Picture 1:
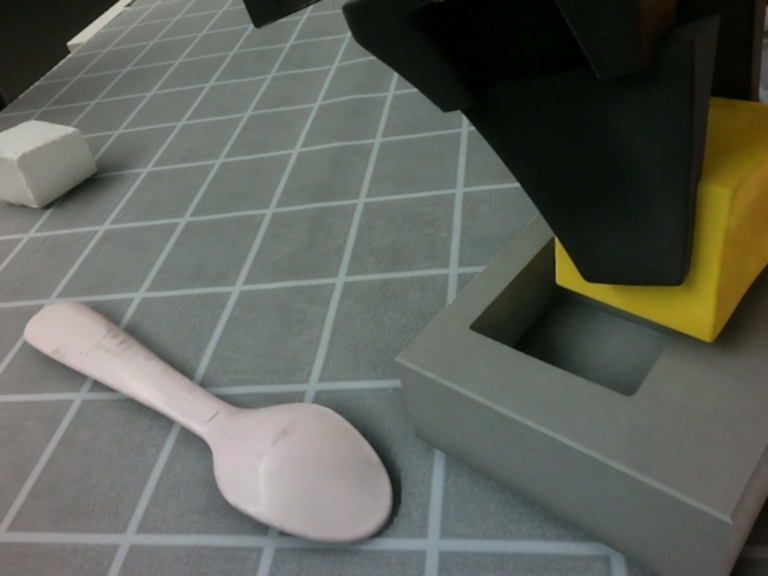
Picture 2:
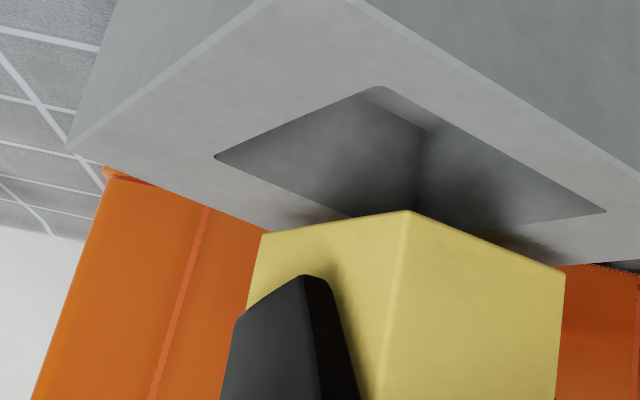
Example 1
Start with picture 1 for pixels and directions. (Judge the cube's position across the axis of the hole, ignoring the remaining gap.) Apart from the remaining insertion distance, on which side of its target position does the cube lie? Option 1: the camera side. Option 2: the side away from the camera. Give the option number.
2

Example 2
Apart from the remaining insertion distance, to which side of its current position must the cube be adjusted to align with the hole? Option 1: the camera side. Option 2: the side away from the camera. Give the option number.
1

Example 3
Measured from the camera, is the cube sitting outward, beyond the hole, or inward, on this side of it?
Outward

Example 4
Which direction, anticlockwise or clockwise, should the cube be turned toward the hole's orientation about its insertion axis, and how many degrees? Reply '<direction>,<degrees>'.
anticlockwise,3

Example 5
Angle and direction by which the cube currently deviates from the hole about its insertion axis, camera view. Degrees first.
3° clockwise

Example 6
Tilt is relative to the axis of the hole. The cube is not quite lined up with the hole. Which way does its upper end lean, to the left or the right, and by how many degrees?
To the right, 2°

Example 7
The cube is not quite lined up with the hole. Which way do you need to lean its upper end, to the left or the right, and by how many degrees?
To the left, 2°

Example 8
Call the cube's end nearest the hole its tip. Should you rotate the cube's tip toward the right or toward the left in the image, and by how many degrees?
Toward the right, 2°

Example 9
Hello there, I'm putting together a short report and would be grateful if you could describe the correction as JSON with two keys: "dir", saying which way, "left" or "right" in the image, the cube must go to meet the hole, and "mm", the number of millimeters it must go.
{"dir": "left", "mm": 16.4}

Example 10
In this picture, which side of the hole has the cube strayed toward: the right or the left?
It has strayed toward the right.

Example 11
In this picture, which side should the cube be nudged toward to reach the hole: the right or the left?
It should be nudged toward the left.

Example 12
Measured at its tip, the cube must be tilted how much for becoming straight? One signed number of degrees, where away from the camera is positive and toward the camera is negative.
+3°

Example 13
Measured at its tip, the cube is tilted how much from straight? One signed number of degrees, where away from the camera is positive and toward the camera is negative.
-3°
